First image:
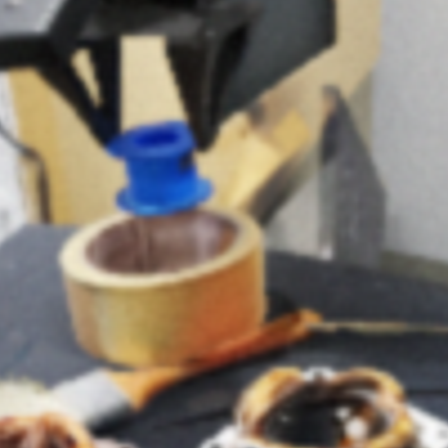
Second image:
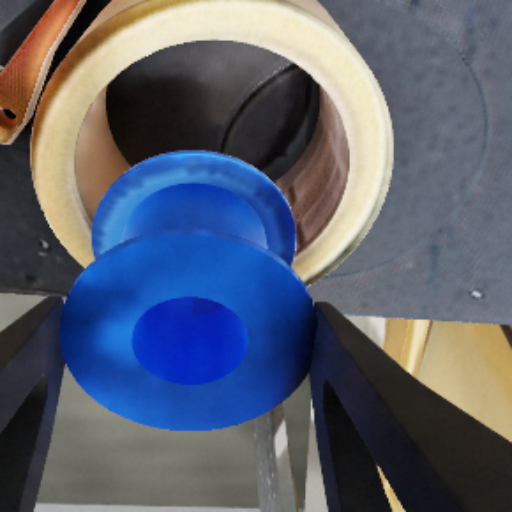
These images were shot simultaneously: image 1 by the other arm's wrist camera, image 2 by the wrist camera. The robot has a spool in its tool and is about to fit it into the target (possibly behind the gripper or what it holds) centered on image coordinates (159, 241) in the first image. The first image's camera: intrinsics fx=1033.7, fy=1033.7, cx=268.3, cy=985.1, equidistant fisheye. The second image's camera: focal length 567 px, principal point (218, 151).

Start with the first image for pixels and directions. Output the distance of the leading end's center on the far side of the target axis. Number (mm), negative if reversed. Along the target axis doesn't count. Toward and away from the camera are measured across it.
1.0
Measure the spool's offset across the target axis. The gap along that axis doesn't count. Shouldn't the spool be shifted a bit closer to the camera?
Yes
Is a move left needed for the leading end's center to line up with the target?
yes
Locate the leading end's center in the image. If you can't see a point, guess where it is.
(164, 195)
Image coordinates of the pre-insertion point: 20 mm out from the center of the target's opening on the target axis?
(155, 209)
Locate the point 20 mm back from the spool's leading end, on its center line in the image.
(159, 162)
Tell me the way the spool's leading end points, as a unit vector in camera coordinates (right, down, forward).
[0.06, 0.36, 0.93]
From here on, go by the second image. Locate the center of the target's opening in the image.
(212, 175)
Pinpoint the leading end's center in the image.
(194, 240)
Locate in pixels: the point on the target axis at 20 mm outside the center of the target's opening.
(212, 213)
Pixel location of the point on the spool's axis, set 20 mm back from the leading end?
(192, 294)
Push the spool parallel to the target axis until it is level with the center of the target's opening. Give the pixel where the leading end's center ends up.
(197, 185)
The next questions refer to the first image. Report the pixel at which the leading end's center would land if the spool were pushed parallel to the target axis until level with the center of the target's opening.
(170, 238)
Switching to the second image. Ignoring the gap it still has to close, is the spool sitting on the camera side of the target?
No
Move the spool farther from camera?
No
